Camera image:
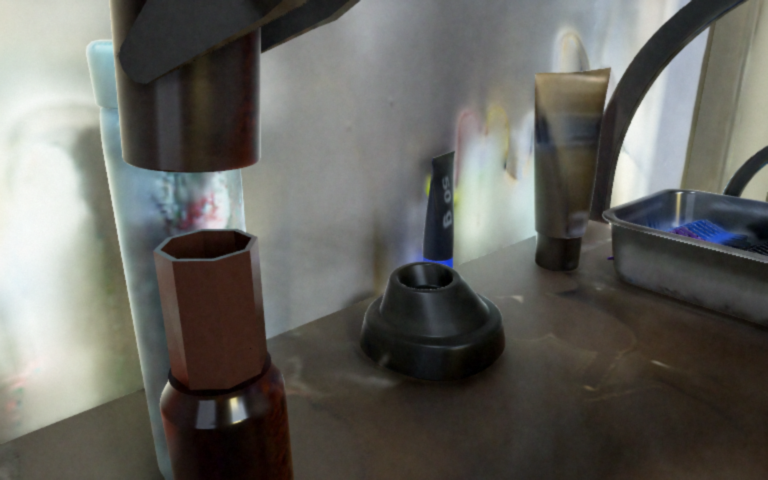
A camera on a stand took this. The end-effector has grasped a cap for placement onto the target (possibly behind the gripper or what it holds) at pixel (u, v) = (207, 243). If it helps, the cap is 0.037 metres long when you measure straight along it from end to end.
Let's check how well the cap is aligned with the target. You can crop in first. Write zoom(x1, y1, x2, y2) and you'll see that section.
zoom(30, 0, 370, 340)
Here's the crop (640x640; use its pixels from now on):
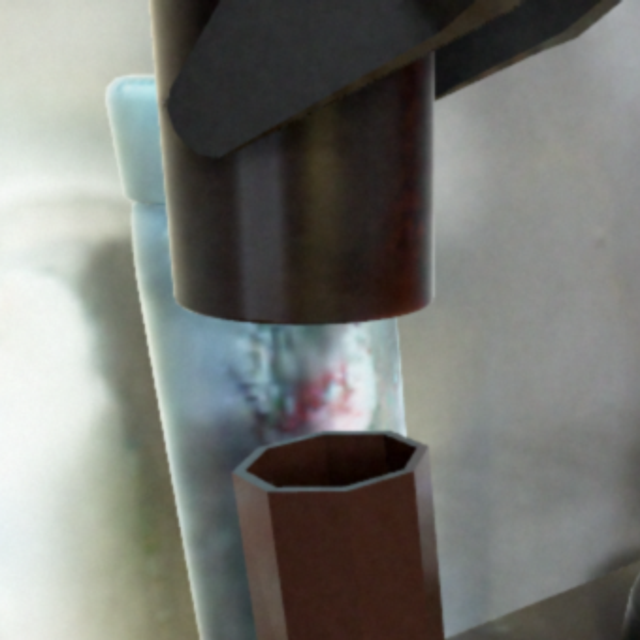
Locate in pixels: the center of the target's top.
(333, 458)
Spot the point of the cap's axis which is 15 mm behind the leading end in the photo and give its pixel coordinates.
(302, 167)
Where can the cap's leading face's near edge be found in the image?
(312, 327)
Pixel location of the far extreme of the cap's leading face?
(307, 274)
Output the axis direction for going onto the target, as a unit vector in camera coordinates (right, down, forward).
[0.00, 0.94, 0.34]
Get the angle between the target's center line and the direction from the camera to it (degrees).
71
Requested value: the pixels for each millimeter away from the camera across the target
2.6
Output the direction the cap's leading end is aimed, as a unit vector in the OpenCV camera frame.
[-0.06, 0.94, 0.34]
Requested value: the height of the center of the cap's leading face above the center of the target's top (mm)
21.2
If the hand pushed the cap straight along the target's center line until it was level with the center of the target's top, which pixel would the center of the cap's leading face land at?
(329, 465)
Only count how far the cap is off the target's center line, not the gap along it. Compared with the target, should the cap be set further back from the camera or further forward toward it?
Further back
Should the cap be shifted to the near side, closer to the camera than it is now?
No
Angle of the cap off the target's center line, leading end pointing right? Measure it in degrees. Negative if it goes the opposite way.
-3
